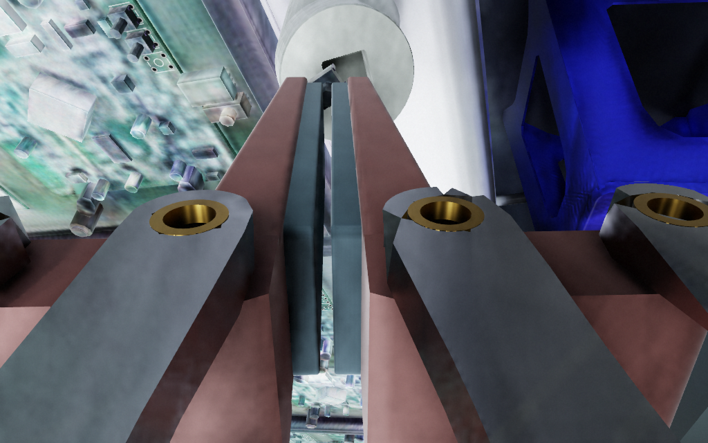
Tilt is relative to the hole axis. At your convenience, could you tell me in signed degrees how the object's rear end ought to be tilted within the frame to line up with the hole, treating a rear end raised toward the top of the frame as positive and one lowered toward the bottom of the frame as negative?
+3.9°
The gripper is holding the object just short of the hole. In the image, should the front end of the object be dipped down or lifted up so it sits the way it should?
down
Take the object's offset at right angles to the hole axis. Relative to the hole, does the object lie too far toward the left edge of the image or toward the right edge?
It lies too far toward the left edge.
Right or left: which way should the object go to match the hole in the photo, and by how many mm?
Right, 5.6 mm
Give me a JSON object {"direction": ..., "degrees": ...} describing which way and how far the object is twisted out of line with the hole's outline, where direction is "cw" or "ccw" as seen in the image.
{"direction": "ccw", "degrees": 20.5}
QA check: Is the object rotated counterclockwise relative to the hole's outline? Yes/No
Yes
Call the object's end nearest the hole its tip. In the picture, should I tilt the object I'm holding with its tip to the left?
Yes
